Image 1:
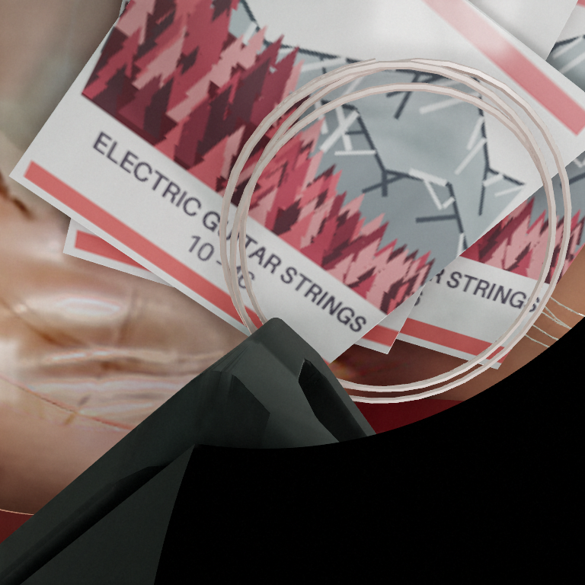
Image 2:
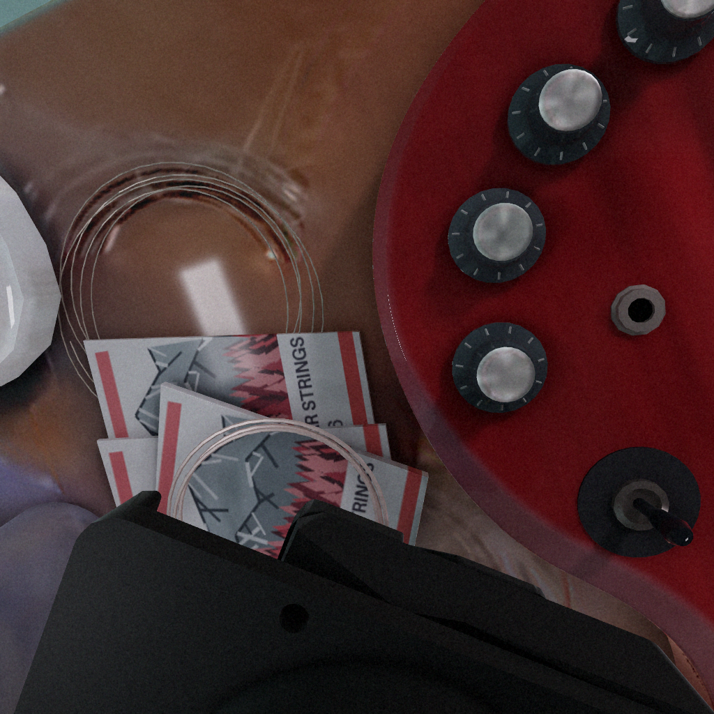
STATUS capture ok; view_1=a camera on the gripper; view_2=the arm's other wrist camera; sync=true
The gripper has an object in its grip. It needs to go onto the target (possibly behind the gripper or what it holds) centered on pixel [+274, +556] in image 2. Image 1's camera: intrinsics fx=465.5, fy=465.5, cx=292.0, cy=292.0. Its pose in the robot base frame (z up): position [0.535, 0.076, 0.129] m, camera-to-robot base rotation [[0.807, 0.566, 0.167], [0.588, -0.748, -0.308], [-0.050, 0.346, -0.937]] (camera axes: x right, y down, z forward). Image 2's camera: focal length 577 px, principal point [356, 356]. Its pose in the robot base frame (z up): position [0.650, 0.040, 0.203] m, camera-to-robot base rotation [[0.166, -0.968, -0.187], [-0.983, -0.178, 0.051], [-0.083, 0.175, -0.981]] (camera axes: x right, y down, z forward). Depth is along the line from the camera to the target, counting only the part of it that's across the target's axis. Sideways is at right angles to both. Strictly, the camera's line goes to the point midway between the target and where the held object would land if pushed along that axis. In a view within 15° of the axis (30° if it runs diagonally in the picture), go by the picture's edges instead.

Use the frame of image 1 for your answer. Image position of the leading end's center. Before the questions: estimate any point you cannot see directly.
[390, 243]

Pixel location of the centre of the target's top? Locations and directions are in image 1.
[298, 150]

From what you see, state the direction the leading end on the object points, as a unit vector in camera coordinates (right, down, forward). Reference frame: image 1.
[0.03, -0.35, 0.93]

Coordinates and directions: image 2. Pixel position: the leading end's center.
[273, 525]

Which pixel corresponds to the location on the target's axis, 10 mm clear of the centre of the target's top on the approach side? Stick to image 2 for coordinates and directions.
[268, 570]

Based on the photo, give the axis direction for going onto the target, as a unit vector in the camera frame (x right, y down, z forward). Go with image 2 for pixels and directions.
[0.08, -0.18, 0.98]

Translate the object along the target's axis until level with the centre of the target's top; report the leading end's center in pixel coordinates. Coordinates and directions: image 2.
[289, 492]

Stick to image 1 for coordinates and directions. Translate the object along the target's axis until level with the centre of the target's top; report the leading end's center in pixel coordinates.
[376, 218]

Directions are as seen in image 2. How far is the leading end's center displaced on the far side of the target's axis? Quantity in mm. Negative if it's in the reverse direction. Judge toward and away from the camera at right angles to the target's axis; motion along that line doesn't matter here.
-25.2

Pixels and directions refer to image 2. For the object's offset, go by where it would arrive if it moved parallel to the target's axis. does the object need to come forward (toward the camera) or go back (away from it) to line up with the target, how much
back, 25.2 mm

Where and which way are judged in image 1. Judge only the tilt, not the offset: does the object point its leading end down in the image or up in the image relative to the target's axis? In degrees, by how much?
1° up

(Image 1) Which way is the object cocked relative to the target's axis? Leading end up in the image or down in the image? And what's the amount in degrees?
1° up

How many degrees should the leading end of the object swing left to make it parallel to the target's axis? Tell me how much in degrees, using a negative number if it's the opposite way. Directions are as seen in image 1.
-1
